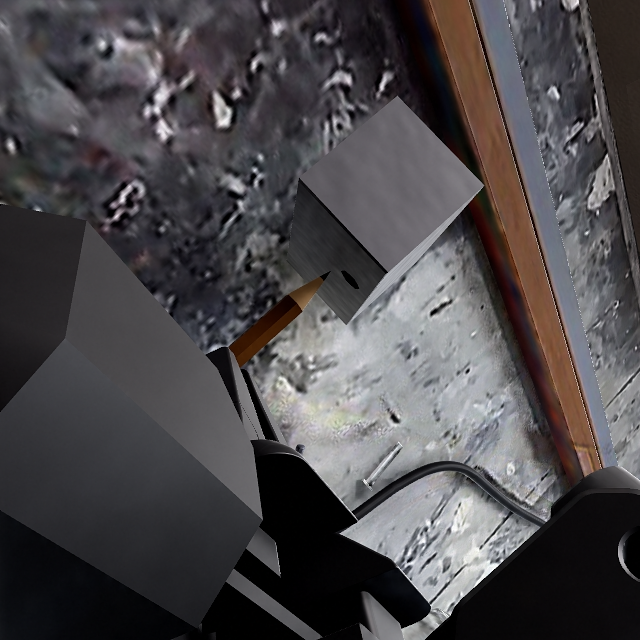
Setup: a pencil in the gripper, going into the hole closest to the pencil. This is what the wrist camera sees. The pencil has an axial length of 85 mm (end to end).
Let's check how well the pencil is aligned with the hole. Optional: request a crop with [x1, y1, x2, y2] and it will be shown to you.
[250, 200, 380, 330]
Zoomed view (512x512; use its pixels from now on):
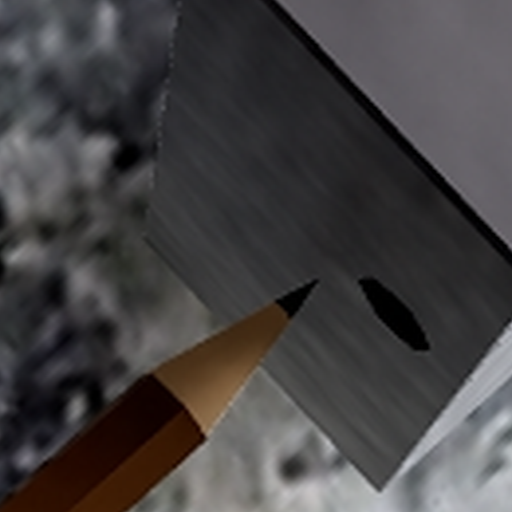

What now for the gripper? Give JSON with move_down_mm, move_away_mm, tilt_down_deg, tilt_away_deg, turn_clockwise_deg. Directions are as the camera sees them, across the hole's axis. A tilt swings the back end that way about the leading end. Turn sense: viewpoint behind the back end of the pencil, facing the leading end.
{"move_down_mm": 5.9, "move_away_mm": 2.9, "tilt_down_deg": 0, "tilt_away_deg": 0, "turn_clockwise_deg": 0}

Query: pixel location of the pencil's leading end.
[320, 277]

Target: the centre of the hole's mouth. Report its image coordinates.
[394, 314]

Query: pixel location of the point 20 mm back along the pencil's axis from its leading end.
[125, 451]

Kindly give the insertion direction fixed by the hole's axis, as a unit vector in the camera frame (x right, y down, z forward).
[0.73, -0.66, 0.19]

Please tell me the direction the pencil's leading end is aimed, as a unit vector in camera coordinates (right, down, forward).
[0.73, -0.66, 0.19]

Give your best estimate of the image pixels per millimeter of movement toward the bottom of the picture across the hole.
12.9

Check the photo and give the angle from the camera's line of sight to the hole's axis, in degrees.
74°

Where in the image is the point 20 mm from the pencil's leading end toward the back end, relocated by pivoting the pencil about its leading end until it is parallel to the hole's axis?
[124, 449]

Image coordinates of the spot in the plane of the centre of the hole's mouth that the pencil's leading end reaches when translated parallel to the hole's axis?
[351, 250]

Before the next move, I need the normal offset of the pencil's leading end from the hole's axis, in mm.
6.6 mm
